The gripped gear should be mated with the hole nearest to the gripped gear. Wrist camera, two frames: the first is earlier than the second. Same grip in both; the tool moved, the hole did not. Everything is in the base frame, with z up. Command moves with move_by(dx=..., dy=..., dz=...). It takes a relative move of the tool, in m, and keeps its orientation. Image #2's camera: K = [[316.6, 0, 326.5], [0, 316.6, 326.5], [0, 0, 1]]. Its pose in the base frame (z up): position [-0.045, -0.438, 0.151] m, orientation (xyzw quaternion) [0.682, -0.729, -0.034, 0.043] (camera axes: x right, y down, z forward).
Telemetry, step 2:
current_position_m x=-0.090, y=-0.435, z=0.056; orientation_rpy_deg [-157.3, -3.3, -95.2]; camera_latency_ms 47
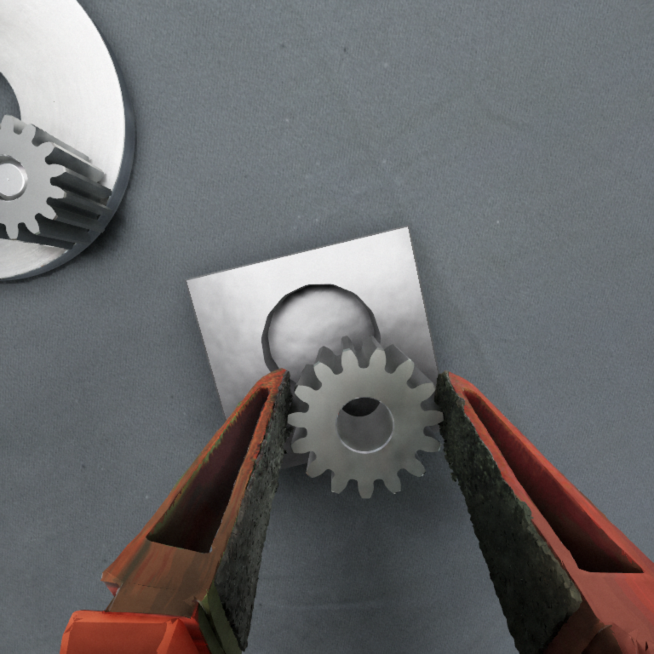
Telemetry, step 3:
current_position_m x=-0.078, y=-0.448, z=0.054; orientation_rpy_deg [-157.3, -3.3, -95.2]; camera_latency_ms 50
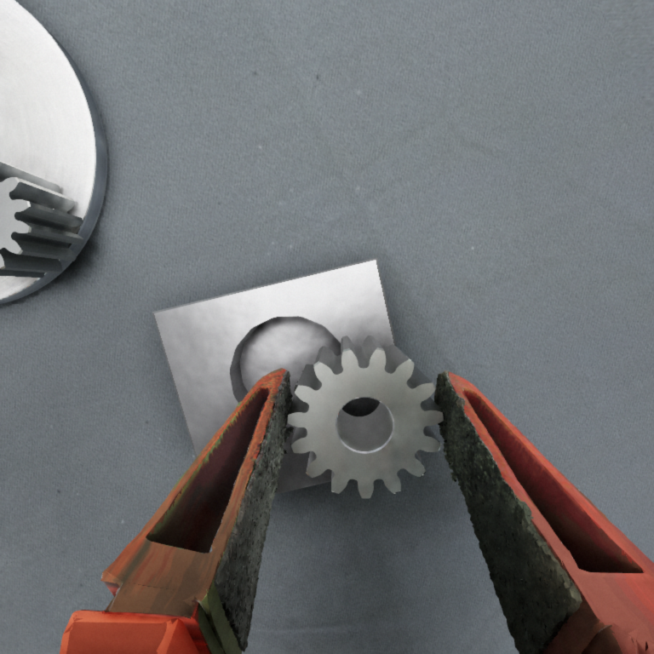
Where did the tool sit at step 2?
x=-0.090, y=-0.435, z=0.056
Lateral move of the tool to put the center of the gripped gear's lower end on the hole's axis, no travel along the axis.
move_by(dx=0.005, dy=0.025, dz=0.000)
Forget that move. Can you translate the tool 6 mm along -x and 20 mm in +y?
move_by(dx=-0.006, dy=0.020, dz=0.000)
